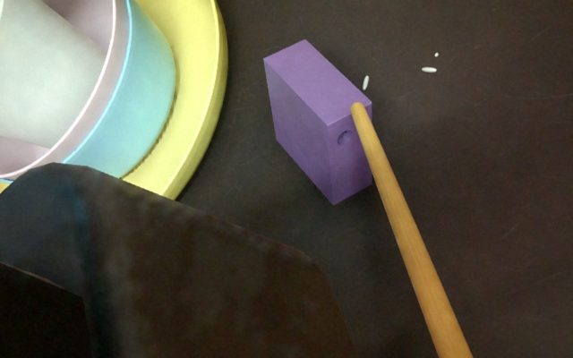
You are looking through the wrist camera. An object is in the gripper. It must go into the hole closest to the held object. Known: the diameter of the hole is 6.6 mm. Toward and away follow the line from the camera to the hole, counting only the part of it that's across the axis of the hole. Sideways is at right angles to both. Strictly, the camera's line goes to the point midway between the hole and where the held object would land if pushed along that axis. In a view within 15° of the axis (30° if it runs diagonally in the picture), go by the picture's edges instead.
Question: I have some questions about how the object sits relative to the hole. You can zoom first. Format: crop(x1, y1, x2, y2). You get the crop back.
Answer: crop(310, 30, 460, 180)
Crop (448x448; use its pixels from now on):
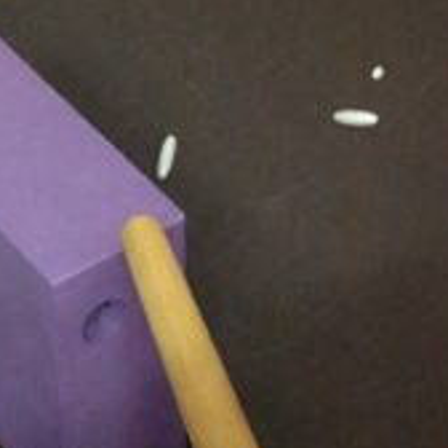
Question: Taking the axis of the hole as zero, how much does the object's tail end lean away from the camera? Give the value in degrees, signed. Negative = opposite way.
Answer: -19
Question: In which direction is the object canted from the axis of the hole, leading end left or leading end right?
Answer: right
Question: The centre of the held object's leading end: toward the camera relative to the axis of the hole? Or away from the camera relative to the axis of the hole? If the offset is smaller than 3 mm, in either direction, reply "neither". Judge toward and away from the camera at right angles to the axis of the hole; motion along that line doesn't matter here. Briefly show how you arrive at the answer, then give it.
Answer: Leading end at (139, 229), hole at (104, 321)
Gap along the axis ≈ 1.2 mm
Pushed straight in, it lands at (133, 223)
Its miss has a component of 48.2 px toward the camera
Scale that way ≈ 4.88 px/mm
Offset = 48.2 / 4.88 = 9.9 mm
Answer: toward
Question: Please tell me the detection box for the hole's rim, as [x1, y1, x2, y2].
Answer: [81, 299, 126, 342]
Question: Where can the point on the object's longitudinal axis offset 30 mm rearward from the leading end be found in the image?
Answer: (201, 387)
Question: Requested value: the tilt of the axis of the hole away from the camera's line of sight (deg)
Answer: 55°
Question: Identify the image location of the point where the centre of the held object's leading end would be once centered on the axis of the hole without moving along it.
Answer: (109, 327)
